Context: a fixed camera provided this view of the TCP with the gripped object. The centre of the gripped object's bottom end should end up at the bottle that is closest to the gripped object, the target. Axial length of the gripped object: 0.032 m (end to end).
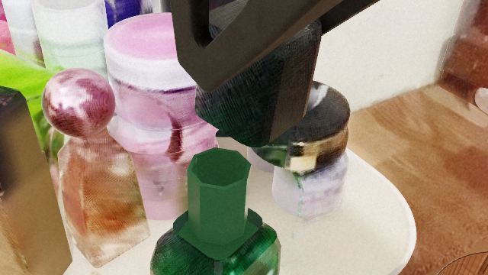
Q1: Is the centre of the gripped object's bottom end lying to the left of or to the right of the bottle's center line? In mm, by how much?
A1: 9.7 mm right
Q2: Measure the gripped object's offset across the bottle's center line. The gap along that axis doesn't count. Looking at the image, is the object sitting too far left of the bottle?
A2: No
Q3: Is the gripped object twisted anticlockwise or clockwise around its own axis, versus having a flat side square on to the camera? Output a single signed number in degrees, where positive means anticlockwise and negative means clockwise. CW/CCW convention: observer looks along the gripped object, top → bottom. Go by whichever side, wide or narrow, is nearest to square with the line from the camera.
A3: -34
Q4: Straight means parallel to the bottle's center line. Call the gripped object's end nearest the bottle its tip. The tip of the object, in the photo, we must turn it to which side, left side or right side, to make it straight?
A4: right
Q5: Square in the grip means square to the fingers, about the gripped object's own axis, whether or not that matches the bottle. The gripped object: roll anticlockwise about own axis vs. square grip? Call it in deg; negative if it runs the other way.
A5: 3
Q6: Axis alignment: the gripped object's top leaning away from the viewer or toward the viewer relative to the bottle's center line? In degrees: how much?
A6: 3° toward
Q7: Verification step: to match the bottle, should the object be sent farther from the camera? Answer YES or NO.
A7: YES
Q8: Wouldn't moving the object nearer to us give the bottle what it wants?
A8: No
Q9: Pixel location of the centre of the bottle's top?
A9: (219, 167)
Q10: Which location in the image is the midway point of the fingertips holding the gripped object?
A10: (231, 62)
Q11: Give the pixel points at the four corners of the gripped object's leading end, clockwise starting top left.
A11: (185, 108), (246, 75), (312, 111), (256, 153)
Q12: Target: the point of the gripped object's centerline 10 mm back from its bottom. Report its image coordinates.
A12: (254, 84)
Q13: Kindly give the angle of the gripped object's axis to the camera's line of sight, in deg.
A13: 54
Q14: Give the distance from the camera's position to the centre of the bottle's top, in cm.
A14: 17.3 cm
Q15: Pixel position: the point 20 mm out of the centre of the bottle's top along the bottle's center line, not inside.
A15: (220, 122)
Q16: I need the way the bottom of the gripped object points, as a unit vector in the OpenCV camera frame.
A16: [-0.11, 0.76, 0.64]
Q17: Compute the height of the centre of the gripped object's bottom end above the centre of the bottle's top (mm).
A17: 28.7
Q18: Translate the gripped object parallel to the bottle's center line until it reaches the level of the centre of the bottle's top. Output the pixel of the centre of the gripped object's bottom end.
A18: (245, 176)
